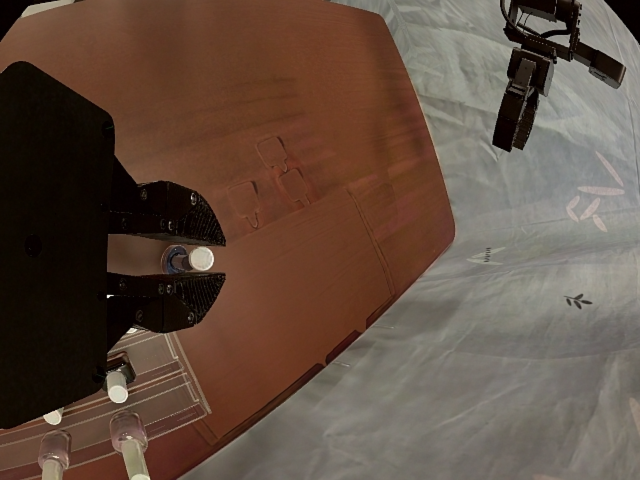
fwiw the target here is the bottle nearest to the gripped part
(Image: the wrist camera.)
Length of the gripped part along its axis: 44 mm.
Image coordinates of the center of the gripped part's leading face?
(200, 259)

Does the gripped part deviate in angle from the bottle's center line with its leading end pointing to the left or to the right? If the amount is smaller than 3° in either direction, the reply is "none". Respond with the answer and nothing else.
Right

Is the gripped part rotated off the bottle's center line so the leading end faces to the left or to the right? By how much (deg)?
Right, 15°

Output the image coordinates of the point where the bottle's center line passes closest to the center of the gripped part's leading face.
(196, 264)

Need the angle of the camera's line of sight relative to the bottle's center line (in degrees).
14°

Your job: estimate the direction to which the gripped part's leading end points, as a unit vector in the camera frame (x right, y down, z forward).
[-0.42, 0.06, 0.91]

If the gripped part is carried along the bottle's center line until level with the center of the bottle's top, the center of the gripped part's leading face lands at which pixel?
(191, 258)

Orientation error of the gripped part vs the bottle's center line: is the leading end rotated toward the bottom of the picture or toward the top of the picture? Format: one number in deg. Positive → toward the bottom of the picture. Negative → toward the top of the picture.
1

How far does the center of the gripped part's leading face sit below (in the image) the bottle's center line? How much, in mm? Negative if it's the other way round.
-4

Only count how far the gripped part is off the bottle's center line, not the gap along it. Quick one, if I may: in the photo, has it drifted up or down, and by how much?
Up, 4 mm

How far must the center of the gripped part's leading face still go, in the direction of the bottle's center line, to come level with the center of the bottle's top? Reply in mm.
Hard to tell from nearly end-on: about 15 to 41 mm. A side view would settle it.

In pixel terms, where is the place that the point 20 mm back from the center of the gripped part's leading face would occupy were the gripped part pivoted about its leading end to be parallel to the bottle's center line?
(208, 259)

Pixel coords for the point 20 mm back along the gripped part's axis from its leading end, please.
(200, 259)

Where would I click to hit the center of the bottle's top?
(188, 263)
